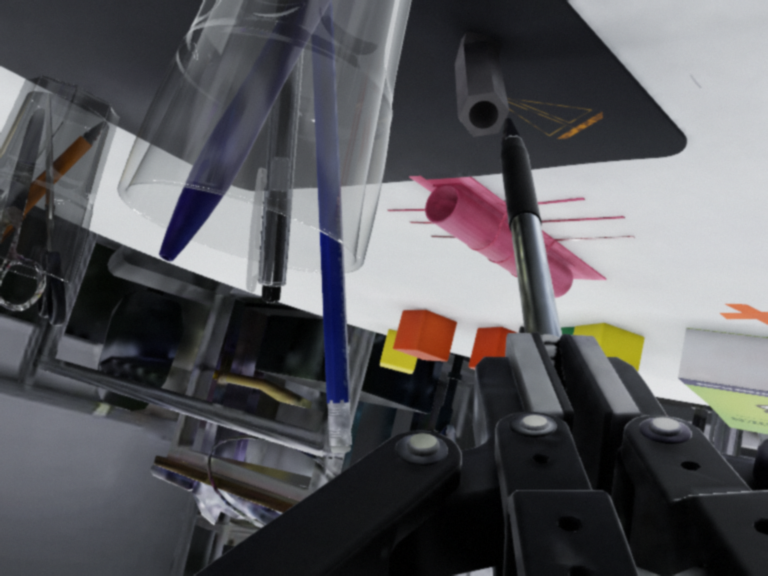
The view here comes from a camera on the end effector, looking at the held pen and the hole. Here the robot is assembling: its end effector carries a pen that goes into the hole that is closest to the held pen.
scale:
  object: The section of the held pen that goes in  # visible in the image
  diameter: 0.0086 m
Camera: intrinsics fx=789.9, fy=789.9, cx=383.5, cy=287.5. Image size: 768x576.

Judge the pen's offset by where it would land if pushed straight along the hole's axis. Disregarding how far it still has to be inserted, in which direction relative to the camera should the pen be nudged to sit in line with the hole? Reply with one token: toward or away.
away

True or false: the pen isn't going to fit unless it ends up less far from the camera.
False

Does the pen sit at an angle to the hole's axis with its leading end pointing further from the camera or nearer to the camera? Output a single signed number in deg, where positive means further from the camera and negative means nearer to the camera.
-1

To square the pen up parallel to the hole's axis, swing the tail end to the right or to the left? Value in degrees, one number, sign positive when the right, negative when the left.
+1
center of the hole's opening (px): (483, 114)
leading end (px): (508, 120)
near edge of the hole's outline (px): (481, 101)
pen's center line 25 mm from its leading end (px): (513, 153)
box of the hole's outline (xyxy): [469, 100, 498, 128]
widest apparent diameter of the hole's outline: 30 px
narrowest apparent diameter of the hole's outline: 27 px
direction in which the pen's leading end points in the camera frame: [0.06, -0.58, 0.81]
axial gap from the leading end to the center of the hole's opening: 17 mm
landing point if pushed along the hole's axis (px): (504, 102)
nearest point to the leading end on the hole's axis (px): (486, 134)
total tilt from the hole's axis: 1 degree
